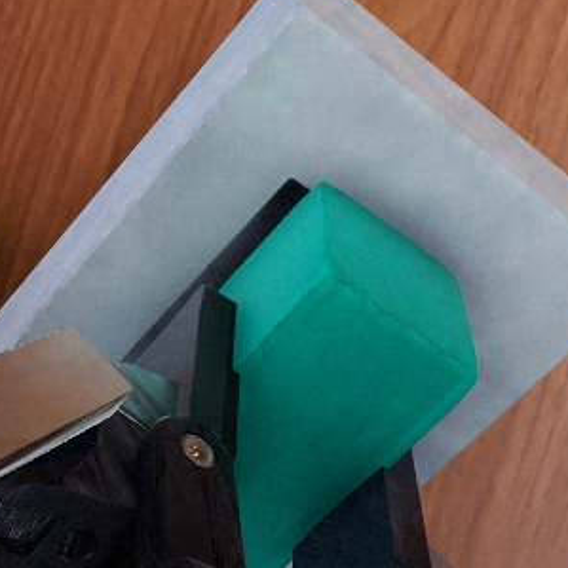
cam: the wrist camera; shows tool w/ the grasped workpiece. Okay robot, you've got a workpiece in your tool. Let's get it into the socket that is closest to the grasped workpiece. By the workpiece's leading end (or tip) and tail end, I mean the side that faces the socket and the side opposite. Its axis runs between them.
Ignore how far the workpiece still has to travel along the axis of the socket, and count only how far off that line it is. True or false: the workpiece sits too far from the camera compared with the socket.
False
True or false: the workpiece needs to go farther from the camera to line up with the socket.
True
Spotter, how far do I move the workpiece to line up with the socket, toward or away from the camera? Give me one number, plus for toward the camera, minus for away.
-2.9 mm
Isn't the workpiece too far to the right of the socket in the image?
Yes
